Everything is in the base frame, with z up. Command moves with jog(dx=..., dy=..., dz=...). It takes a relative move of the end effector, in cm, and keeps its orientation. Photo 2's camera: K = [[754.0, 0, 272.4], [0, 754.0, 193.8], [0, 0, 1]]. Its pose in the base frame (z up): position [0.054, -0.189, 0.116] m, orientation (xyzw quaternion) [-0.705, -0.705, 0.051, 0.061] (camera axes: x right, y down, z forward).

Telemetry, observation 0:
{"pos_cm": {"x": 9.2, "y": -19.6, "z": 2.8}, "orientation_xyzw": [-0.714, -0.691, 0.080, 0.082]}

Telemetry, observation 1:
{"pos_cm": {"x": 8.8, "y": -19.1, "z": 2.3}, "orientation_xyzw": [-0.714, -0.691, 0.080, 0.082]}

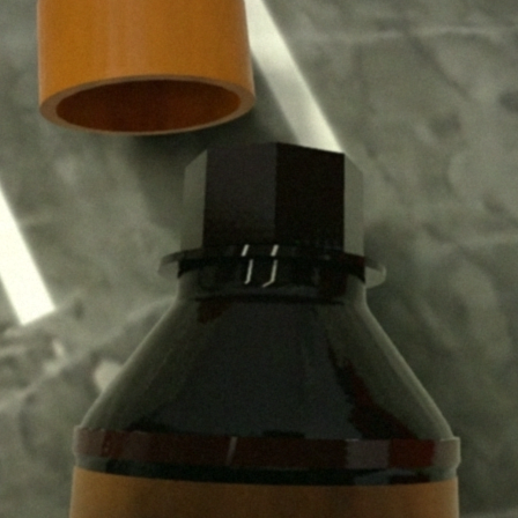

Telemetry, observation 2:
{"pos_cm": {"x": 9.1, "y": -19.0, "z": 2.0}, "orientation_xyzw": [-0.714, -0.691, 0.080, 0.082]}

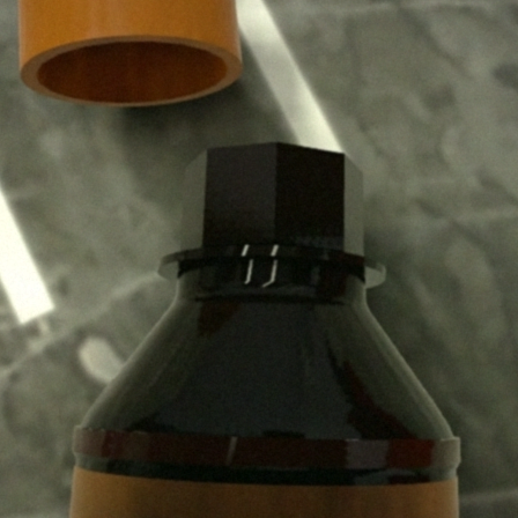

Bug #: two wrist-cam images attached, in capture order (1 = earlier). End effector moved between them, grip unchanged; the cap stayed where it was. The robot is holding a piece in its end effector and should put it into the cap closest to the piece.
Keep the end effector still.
jog(dx=0.0, dy=0.0, dz=0.0)
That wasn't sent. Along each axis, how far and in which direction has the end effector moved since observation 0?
{"x": -0.1, "y": 0.6, "z": -0.8}
